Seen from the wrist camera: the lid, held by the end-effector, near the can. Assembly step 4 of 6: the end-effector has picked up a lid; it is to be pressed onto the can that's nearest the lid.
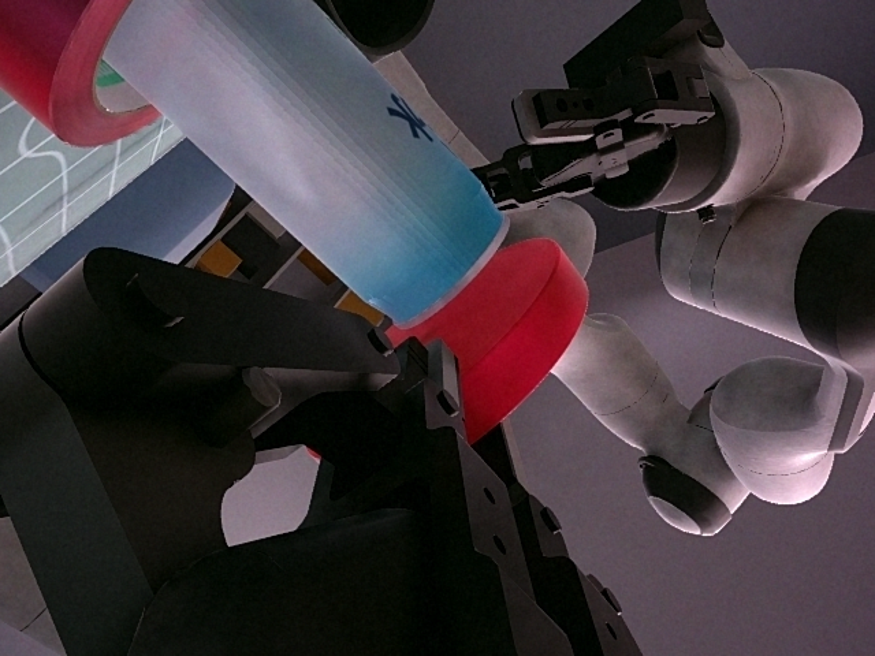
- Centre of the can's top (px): (451, 272)
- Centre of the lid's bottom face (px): (425, 337)
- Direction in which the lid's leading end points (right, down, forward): [-0.62, -0.74, -0.25]
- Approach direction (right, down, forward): [-0.70, -0.66, -0.27]
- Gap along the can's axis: 6 mm
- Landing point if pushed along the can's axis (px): (411, 324)
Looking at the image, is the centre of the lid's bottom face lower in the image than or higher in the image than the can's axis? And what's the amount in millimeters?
20 mm lower
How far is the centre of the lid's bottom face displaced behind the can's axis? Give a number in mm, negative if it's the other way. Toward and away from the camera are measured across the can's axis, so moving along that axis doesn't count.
-10
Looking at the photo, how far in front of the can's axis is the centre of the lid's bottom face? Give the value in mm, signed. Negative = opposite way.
+10
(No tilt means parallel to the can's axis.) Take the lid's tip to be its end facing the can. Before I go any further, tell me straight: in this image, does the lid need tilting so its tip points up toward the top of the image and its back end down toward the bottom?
No
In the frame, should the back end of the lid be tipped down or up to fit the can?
up
